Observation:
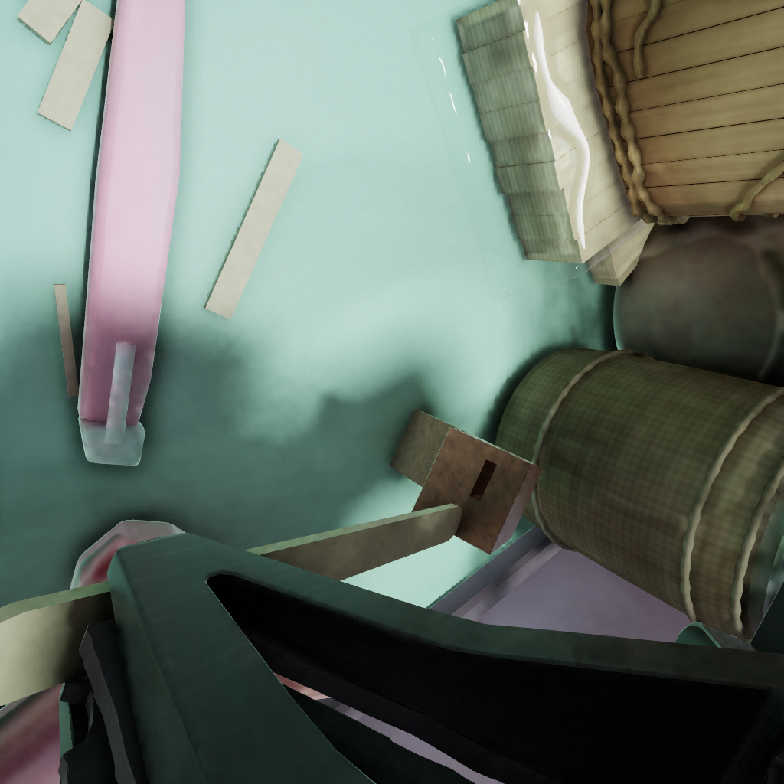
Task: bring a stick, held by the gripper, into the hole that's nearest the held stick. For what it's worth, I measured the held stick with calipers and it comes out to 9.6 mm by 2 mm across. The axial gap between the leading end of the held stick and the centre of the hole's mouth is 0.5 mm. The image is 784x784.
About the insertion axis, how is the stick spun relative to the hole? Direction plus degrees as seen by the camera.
CCW 5°
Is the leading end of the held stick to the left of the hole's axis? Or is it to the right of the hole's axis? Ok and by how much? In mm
Left, 7.2 mm
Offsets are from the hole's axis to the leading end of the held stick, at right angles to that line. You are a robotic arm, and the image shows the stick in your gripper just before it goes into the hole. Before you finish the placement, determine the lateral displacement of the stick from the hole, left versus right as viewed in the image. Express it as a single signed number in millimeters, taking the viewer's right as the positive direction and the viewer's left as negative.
-7.2 mm
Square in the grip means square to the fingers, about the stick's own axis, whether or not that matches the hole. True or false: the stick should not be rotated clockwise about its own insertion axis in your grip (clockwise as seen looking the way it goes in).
False
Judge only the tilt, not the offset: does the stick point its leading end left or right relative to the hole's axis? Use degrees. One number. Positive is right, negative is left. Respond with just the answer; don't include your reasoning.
+11
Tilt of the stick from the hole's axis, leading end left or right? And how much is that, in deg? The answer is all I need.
Right, 11 degrees
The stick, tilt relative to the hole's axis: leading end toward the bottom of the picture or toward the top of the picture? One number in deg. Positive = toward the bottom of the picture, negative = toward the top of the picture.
-3
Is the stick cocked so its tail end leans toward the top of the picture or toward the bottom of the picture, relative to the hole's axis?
Down
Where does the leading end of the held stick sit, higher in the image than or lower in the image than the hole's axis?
Lower
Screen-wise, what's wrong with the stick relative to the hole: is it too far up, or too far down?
It's too far down on the screen.
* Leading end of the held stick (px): [456, 520]
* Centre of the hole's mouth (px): [483, 480]
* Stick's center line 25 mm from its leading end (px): [413, 533]
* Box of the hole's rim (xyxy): [469, 459, 497, 501]
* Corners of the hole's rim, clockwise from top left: [486, 459], [497, 464], [480, 501], [469, 496]
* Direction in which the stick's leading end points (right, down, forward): [0.50, 0.09, 0.86]
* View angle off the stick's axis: 24 degrees
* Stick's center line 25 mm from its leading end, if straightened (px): [432, 527]
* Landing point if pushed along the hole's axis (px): [457, 520]
